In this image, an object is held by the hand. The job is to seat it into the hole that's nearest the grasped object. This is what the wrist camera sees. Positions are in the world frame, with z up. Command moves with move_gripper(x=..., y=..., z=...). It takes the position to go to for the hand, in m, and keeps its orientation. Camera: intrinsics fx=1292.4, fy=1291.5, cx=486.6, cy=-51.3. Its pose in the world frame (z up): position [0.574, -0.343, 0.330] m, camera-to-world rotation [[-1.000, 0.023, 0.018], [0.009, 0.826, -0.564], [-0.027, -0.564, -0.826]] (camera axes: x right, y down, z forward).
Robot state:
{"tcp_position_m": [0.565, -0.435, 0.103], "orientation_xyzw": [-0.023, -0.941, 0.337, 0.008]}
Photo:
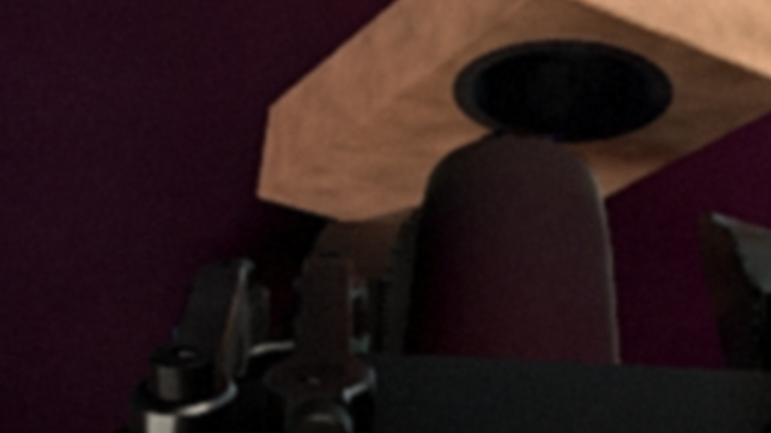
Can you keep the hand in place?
move_gripper(x=0.565, y=-0.435, z=0.103)

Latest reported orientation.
[-0.023, -0.941, 0.337, 0.008]
